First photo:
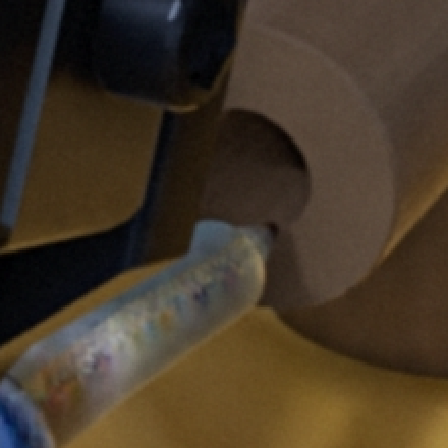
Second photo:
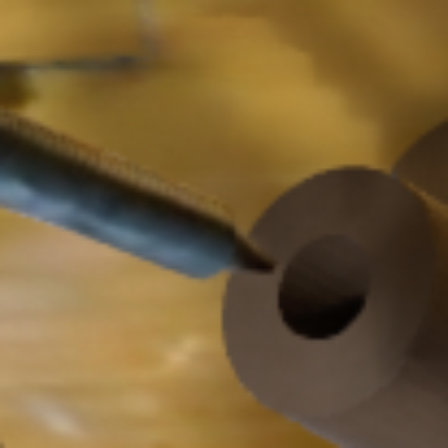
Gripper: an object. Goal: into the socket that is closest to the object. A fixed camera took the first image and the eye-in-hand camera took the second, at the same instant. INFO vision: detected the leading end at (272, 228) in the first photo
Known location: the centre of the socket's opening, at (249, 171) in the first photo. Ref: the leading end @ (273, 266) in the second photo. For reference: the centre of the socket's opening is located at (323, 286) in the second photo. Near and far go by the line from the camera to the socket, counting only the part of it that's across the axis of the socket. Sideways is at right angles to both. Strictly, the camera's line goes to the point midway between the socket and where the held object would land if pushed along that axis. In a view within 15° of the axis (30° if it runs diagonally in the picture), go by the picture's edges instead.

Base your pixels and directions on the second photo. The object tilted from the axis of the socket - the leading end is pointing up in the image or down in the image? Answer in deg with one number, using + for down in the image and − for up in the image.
-6

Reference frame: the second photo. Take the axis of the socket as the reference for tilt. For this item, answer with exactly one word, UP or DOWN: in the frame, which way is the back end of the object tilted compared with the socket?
DOWN

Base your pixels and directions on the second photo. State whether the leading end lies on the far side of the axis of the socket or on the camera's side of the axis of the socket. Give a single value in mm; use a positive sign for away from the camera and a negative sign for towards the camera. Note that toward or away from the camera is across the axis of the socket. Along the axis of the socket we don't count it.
3.9

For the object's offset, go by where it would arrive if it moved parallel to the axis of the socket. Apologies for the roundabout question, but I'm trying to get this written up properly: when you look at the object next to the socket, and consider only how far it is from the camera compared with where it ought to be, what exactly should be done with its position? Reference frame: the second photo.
Move it closer to the camera

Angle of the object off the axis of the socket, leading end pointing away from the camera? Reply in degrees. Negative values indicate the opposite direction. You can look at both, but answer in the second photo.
5

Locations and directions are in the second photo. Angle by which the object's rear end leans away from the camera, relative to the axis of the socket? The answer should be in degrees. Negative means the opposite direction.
-5
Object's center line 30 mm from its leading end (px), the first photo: (61, 397)
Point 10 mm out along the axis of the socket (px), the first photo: (181, 232)
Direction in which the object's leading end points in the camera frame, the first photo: [0.19, -0.28, 0.94]
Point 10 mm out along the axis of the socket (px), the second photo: (244, 241)
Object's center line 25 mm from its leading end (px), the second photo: (66, 185)
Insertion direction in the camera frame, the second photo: [0.75, 0.44, 0.49]
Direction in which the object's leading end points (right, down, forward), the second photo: [0.76, 0.34, 0.55]
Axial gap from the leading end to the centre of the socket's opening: 2.2 mm
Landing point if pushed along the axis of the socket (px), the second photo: (289, 276)
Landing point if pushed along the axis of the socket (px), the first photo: (286, 214)

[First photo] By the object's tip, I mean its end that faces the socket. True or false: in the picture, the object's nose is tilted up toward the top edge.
False

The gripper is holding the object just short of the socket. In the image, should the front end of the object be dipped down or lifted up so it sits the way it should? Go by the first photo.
up
